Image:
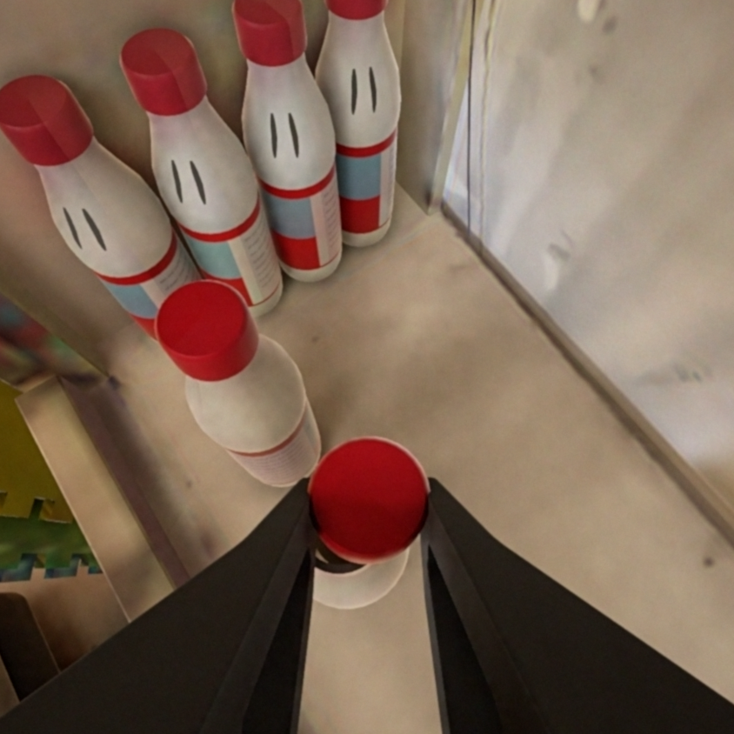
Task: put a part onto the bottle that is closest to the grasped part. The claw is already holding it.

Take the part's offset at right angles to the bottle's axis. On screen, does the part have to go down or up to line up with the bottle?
Down
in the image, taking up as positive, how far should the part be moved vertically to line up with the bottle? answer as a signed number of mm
-3.9 mm
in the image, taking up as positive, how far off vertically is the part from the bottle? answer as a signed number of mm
+3.9 mm
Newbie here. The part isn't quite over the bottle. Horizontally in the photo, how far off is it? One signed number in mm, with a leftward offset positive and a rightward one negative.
-6.4 mm
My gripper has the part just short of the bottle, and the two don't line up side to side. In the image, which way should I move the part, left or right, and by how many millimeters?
Left, 6.4 mm
